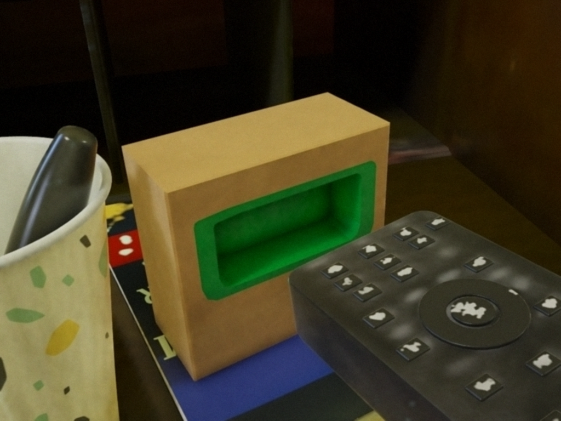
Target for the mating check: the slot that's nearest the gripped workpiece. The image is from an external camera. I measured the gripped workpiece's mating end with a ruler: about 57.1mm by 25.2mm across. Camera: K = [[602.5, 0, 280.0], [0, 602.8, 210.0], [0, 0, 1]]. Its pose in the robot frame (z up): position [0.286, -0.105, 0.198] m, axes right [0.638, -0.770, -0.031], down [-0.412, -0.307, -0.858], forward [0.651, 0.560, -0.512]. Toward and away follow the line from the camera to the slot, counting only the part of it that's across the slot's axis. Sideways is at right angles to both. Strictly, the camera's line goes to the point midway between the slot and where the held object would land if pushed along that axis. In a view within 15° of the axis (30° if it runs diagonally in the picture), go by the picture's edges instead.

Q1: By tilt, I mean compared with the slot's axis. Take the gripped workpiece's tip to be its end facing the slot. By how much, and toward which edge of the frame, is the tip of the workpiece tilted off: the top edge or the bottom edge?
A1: 2.7° toward the bottom edge
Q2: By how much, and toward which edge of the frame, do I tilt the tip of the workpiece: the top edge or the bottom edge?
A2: 2.7° toward the top edge
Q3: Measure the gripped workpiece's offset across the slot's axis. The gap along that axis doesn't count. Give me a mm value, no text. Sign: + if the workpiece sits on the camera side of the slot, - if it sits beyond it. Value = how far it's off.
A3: -4
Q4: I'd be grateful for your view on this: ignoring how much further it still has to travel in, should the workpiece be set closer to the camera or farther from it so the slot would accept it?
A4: closer
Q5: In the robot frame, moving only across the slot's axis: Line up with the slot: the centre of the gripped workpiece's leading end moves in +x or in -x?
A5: -x
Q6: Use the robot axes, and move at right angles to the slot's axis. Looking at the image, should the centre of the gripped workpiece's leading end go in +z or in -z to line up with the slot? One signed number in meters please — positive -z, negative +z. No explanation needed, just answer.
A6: 0.000
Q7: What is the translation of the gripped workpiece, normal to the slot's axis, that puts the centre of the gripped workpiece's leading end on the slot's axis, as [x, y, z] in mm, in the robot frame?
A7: [-5.4, 1.9, 0.0]
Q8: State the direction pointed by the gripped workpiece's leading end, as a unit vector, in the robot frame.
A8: [0.32, 0.94, -0.07]
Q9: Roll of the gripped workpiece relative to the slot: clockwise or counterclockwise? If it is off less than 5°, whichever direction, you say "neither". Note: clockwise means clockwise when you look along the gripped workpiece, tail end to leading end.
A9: neither
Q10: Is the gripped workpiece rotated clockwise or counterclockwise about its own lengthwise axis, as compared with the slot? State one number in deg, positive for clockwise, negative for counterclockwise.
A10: -3.9
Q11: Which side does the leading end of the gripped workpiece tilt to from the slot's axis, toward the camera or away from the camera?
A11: away
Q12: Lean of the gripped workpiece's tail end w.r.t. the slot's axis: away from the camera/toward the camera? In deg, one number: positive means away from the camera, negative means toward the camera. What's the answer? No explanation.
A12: -3.0
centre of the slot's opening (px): (293, 230)
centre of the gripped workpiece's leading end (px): (358, 267)
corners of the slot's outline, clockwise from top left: (212, 222), (361, 171), (359, 236), (220, 291)
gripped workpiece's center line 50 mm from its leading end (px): (477, 351)
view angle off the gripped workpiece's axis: 48.3°
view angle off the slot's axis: 44.2°
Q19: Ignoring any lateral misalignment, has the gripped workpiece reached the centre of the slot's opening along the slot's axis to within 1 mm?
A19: no
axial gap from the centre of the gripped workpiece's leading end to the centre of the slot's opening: 0.031 m
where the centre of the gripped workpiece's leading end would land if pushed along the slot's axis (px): (306, 225)
